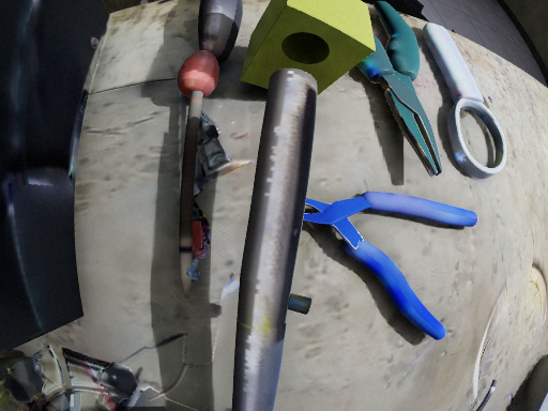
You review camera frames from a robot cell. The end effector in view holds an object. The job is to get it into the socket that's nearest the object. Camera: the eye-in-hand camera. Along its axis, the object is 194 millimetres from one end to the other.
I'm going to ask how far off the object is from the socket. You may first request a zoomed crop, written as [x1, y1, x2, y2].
[90, 0, 390, 300]
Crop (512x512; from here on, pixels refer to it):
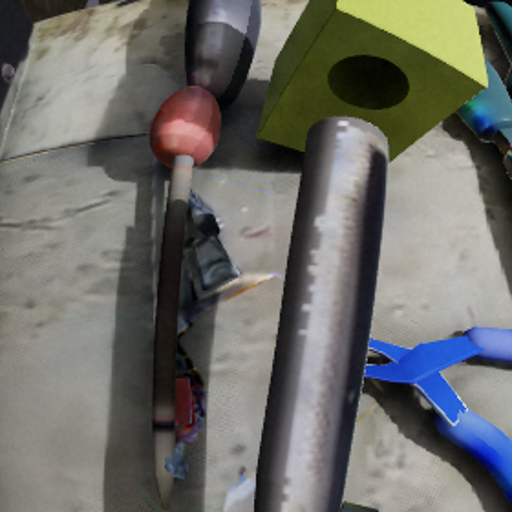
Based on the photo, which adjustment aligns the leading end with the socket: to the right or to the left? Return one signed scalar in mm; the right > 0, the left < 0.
4
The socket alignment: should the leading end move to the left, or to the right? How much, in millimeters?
Right, 4 mm
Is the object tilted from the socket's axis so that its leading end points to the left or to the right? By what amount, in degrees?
Right, 1°
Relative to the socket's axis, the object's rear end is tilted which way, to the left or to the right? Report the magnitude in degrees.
Left, 1°
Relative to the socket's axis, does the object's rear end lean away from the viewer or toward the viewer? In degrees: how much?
Away, 5°
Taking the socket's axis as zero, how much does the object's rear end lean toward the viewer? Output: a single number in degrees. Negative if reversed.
-5
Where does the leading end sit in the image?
(347, 138)
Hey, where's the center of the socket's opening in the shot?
(368, 84)
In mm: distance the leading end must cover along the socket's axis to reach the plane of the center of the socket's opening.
19 mm
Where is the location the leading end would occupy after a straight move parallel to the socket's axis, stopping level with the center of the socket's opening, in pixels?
(353, 82)
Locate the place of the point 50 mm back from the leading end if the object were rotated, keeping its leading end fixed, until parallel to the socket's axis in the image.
(324, 361)
